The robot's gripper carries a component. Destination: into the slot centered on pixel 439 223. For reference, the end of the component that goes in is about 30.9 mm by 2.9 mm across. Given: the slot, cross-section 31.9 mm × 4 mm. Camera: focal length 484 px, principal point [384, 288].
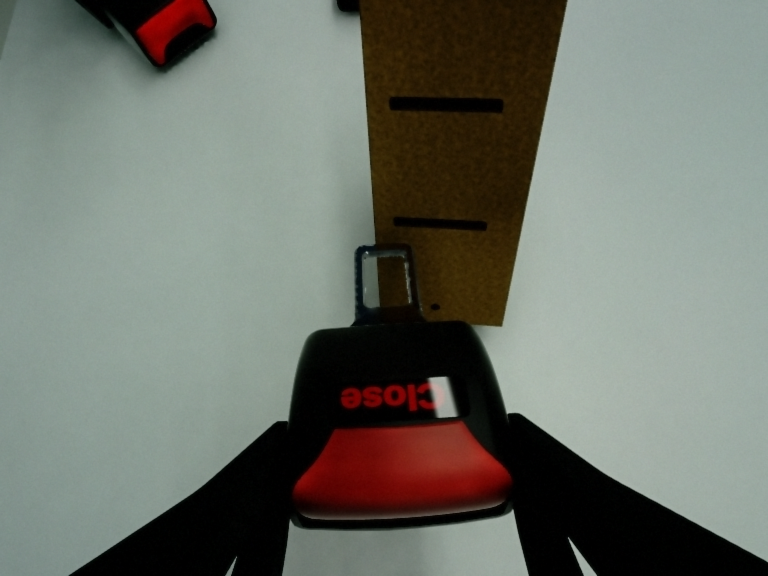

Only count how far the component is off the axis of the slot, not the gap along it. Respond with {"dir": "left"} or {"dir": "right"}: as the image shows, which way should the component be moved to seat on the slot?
{"dir": "right"}
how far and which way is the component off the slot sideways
18 mm left
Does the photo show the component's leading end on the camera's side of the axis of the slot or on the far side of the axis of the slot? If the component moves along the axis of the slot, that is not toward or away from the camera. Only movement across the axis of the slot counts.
Far side
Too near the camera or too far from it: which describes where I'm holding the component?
Too far from it.
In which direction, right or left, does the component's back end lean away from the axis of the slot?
Right
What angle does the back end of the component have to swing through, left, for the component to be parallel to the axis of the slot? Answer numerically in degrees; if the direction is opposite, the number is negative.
11
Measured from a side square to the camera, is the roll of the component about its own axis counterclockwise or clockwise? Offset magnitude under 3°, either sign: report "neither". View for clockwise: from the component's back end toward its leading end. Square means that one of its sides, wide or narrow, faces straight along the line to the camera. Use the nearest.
neither
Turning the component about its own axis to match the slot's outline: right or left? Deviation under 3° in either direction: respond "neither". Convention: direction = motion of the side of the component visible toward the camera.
neither
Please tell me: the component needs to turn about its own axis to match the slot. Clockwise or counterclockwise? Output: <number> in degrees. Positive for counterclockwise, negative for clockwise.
1
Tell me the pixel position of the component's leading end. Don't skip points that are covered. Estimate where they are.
[383, 245]
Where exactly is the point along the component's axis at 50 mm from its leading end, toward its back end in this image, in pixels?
[392, 370]
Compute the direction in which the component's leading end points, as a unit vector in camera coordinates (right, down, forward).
[-0.05, -0.73, 0.68]
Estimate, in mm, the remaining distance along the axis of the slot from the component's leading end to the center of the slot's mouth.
10 mm
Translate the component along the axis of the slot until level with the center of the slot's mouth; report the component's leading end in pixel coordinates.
[387, 227]
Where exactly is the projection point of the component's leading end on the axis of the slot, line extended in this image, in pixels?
[437, 242]
